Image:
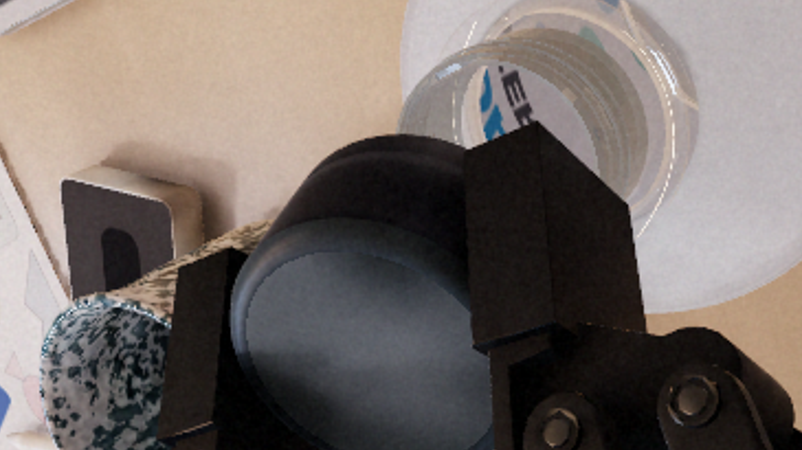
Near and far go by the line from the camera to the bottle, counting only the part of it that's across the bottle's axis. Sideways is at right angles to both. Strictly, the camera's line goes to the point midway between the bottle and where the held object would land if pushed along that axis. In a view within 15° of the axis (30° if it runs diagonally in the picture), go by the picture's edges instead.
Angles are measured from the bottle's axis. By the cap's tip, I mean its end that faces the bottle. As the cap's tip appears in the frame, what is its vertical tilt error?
Tip tilted up
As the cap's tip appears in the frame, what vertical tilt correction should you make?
Tip tilted down
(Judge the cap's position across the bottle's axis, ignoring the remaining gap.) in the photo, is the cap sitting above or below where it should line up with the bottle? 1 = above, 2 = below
2
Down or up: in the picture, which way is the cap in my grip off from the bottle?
down
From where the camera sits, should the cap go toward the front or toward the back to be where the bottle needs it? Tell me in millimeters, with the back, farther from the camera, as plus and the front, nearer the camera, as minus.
-10.6 mm
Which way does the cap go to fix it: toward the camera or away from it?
Toward the camera, 10.6 mm.
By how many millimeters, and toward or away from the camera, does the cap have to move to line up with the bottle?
10.6 mm toward the camera.
